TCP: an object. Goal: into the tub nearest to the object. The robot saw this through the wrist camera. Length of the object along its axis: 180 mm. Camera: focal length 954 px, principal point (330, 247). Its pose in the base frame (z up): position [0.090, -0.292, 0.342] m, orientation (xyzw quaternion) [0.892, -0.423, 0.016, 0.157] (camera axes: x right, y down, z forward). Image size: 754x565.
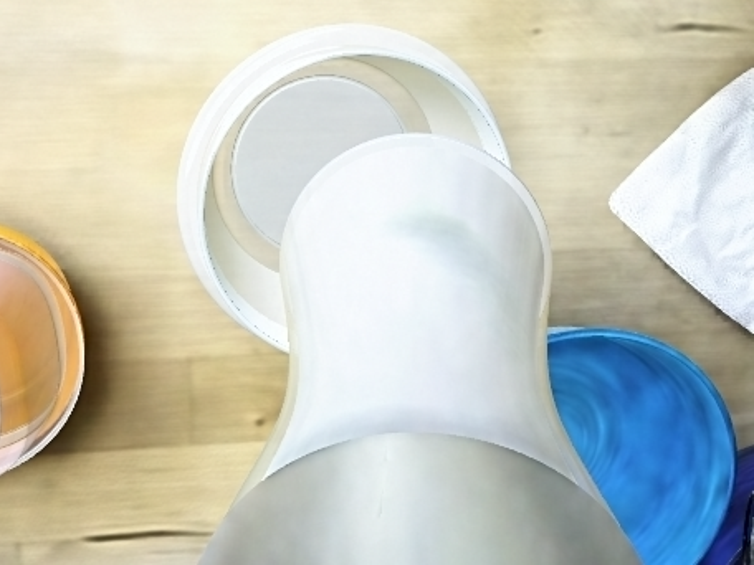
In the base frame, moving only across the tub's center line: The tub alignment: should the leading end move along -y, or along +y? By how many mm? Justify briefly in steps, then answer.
Move right ≈ -5.5 mm, along [0.65, -0.76, 0.00]
Move toward the bottom of the picture ≈ -3.7 mm, along [-0.76, -0.65, 0.00]
y: -5.5 × -0.76 + -3.7 × -0.65 = 6.6 mm
Answer: +y, 6.6 mm
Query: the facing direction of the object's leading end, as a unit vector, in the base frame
[0.17, -0.17, -0.97]
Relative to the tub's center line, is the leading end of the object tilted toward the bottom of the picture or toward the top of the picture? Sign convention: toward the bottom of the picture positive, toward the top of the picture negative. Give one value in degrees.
-1
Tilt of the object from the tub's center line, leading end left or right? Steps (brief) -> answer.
Leading end at (414, 265)
50 mm back along its center line: (415, 350)
If it were straight, that would be at (481, 344)
The difference has a component of 63.9 px left
At about 5.36 px/mm, that's 63.9 / 5.36 = 11.9 mm
Its rear end leans asin(11.9 / 50) = 14° that way, so its leading end points right
Answer: Right
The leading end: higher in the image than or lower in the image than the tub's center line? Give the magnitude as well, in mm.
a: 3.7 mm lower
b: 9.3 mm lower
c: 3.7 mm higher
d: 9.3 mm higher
a
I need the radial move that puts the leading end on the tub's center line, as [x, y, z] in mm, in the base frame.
[-0.7, 6.6, 0.0]
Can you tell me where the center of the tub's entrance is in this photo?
(361, 215)
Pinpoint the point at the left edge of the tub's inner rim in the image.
(202, 221)
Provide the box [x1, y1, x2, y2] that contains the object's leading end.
[281, 132, 550, 388]
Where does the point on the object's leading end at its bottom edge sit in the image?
(411, 388)
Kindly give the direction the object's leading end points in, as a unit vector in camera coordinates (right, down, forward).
[0.08, -0.29, 0.95]
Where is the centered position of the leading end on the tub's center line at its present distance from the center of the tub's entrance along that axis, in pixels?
(391, 251)
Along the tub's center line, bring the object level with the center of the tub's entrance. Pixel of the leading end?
(381, 227)
